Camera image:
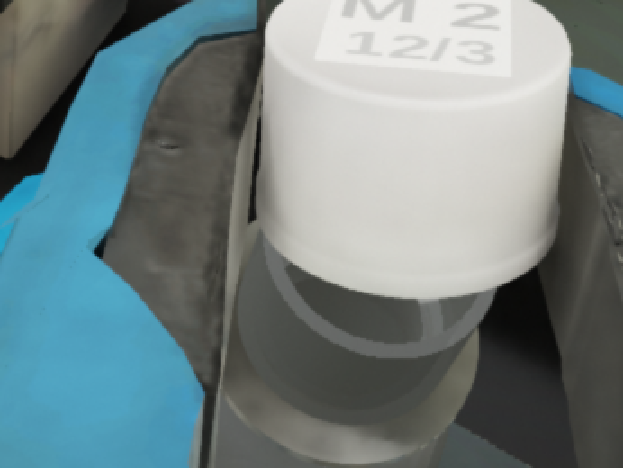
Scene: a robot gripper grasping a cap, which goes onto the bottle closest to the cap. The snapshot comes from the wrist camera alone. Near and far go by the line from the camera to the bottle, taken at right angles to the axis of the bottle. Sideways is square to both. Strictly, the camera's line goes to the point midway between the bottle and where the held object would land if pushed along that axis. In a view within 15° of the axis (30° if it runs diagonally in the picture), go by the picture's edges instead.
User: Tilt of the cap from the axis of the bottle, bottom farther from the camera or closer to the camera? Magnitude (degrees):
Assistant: Closer, 21°
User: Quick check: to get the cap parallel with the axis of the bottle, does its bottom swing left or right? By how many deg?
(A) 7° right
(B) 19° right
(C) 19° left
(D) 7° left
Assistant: C
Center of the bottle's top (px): [383, 242]
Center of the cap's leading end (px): [406, 204]
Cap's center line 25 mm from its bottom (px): [417, 41]
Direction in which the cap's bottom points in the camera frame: [-0.04, 0.92, 0.38]
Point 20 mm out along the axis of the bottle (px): [418, 170]
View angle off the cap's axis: 57°
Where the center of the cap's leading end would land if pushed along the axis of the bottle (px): [387, 243]
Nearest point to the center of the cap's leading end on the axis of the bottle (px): [402, 203]
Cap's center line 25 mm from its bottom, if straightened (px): [456, 103]
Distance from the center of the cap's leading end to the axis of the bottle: 1 mm
